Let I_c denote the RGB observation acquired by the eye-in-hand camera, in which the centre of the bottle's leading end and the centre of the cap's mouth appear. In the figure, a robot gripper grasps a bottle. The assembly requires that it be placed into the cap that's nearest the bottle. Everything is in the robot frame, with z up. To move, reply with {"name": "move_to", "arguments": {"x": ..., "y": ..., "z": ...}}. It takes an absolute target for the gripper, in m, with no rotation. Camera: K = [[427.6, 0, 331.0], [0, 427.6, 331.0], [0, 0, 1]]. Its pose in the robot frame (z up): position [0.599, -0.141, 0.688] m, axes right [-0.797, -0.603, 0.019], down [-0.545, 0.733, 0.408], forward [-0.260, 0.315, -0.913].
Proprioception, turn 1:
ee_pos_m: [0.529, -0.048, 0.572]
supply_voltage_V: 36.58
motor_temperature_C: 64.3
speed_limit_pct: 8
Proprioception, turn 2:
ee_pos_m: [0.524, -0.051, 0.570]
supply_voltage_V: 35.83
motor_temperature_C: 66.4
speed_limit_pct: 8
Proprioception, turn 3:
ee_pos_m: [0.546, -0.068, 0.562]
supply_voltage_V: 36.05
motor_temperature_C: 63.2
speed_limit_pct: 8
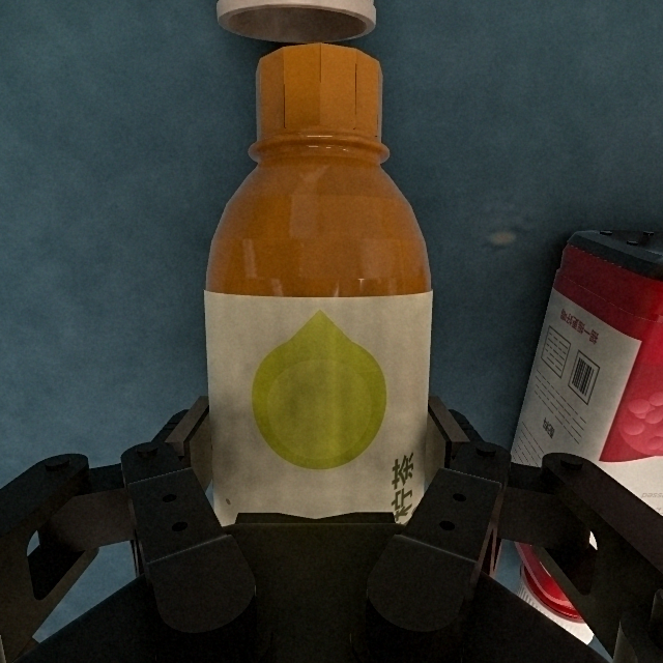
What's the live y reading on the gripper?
-0.068 m

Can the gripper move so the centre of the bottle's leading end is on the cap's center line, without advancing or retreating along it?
{"name": "move_to", "arguments": {"x": 0.551, "y": -0.065, "z": 0.564}}

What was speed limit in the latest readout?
8%
